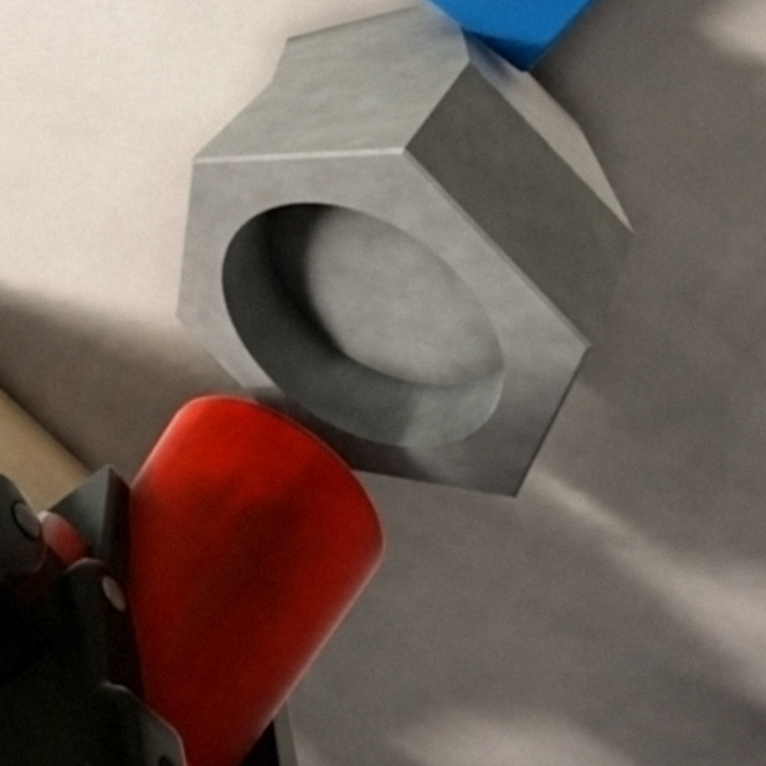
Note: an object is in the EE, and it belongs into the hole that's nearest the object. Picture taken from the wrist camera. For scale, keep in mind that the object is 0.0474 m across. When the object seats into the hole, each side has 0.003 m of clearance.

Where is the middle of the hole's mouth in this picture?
[352, 330]
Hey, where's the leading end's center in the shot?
[277, 484]
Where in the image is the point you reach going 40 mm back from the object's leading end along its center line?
[158, 662]
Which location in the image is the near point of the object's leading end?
[313, 429]
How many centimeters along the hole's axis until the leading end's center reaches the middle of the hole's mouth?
0.84 cm
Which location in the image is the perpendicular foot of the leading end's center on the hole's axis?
[332, 361]
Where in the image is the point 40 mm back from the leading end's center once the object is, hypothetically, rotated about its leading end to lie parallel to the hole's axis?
[165, 661]
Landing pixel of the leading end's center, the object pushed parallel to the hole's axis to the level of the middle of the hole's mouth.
[296, 454]
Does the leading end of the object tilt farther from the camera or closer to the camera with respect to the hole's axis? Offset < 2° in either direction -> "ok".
Closer
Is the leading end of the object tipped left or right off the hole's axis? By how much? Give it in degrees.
Right, 1°
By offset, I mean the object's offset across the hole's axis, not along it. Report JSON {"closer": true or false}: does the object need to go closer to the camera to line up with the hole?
{"closer": true}
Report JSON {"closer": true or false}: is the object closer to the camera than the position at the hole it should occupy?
{"closer": false}
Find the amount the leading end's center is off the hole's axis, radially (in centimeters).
4.11 cm
